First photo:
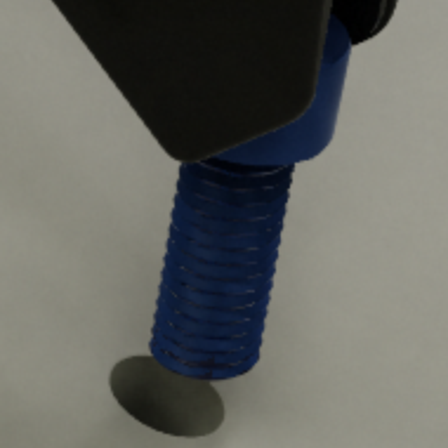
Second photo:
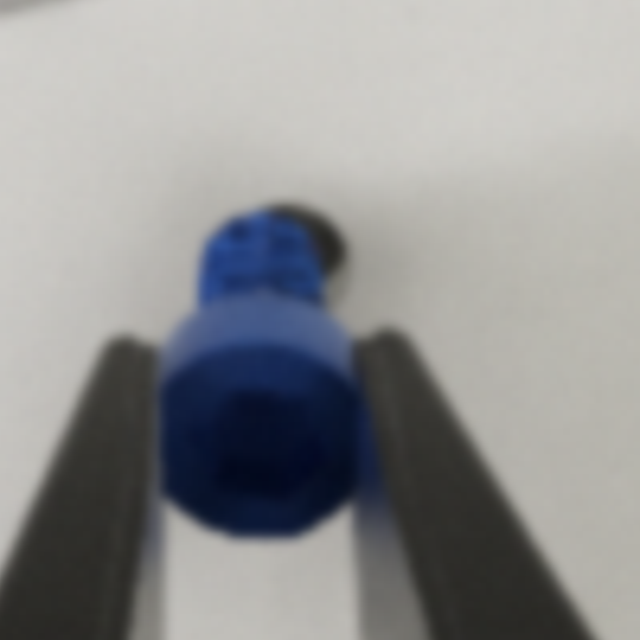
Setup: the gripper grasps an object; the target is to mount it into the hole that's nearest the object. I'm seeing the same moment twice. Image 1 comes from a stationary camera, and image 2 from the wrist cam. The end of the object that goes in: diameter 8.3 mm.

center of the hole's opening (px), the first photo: (167, 394)
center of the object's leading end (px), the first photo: (203, 353)
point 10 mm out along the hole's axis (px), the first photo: (214, 294)
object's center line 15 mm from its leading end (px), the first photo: (235, 181)
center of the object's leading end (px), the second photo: (260, 265)
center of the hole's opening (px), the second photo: (284, 267)
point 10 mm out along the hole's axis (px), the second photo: (282, 292)
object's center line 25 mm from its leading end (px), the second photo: (255, 423)
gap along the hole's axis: 4 mm
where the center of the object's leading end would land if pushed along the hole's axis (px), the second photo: (262, 256)
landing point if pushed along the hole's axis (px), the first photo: (186, 391)

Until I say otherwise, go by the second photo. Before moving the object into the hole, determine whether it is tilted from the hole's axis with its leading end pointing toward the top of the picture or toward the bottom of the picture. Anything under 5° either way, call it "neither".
up

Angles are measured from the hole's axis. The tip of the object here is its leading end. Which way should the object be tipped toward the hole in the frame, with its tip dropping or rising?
dropping

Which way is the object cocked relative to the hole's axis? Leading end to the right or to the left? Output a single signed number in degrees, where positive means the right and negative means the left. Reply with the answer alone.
-1

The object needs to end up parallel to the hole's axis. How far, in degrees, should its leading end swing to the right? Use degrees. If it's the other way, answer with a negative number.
1

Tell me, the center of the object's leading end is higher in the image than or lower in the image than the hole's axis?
higher

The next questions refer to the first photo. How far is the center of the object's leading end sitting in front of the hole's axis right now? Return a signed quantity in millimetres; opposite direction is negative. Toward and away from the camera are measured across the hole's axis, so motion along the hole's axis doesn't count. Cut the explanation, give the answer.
-1
